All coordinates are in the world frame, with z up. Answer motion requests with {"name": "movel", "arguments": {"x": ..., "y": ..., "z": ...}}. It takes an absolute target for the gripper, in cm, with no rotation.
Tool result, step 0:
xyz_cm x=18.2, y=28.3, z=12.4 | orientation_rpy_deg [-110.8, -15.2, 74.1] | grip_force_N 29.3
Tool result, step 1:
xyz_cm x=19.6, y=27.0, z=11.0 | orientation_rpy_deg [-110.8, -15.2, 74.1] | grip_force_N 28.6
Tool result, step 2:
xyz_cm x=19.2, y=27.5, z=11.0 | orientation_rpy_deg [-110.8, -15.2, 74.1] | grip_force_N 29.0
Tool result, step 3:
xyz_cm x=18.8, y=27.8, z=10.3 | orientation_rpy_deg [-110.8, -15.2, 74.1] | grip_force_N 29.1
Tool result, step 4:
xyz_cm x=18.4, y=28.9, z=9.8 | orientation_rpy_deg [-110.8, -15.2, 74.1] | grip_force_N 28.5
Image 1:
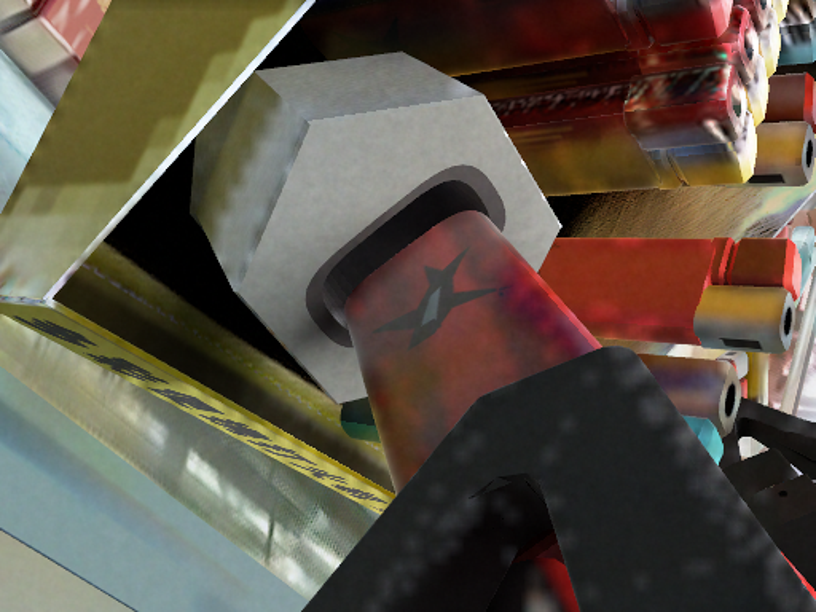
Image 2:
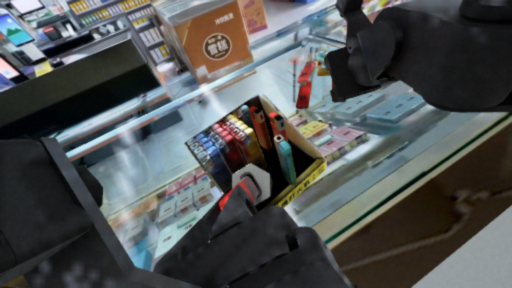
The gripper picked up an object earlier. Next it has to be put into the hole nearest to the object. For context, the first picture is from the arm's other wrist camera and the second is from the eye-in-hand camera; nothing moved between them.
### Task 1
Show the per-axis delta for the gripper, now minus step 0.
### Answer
x=0.2, y=0.6, z=-2.6
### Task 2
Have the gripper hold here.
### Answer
{"name": "movel", "arguments": {"x": 18.4, "y": 28.9, "z": 9.8}}
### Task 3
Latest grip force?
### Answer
28.5 N
